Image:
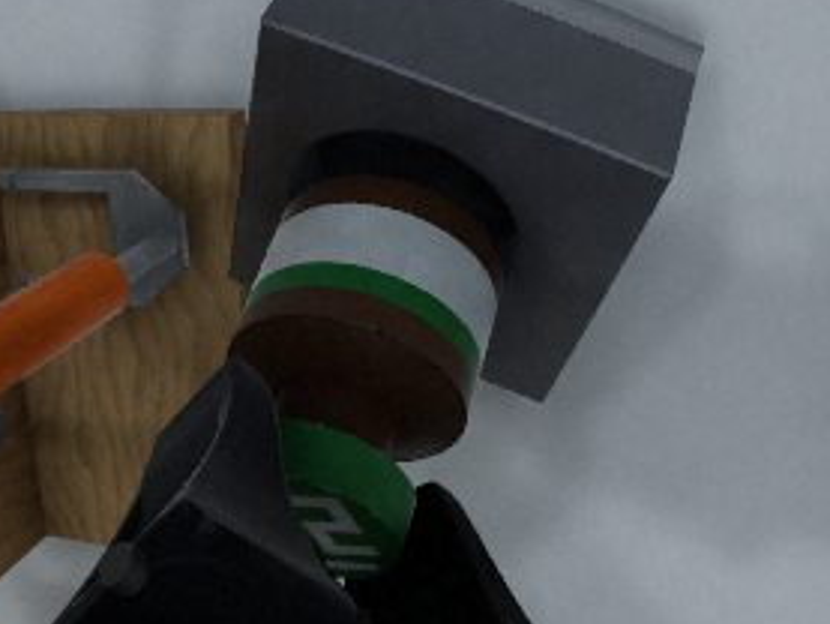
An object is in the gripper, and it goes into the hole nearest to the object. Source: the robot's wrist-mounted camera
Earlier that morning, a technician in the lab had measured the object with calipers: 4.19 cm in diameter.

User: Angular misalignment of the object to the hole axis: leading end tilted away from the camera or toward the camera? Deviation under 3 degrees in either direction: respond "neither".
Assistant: neither

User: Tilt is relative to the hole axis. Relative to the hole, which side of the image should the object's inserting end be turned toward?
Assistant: Right

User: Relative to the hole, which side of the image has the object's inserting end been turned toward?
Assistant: Left

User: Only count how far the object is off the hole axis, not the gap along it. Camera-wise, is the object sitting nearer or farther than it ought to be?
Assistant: farther

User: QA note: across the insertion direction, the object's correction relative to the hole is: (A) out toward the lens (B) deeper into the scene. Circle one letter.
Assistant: A

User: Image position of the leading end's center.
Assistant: [392, 252]

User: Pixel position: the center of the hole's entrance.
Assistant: [401, 221]

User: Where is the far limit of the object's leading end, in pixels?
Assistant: [365, 312]

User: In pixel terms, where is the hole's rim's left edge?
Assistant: [289, 172]

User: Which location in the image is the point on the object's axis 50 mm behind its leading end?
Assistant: [313, 486]

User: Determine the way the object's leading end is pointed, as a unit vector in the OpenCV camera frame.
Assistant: [0.29, -0.79, 0.55]

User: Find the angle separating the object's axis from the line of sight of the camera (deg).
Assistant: 52 degrees

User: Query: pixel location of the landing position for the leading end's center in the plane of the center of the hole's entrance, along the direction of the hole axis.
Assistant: [399, 236]
